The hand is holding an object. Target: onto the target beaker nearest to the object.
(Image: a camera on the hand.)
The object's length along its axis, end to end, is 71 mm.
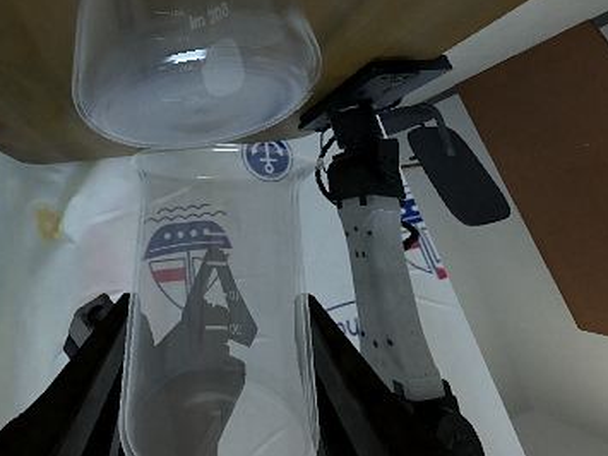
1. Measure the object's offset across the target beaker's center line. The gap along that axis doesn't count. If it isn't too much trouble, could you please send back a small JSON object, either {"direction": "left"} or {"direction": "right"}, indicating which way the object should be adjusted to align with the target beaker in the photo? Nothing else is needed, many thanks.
{"direction": "left"}
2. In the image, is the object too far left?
No
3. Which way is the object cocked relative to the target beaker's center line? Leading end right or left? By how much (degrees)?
Right, 10°
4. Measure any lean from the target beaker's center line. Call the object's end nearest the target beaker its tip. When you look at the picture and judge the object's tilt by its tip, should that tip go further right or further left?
The tip should go further left.
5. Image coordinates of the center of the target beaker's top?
(203, 119)
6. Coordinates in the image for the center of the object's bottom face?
(224, 164)
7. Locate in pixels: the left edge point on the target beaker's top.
(101, 137)
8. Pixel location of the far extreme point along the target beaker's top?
(210, 146)
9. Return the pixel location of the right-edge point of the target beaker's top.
(308, 101)
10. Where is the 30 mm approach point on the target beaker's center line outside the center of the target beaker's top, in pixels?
(217, 202)
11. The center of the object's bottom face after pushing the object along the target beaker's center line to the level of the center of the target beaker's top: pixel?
(215, 116)
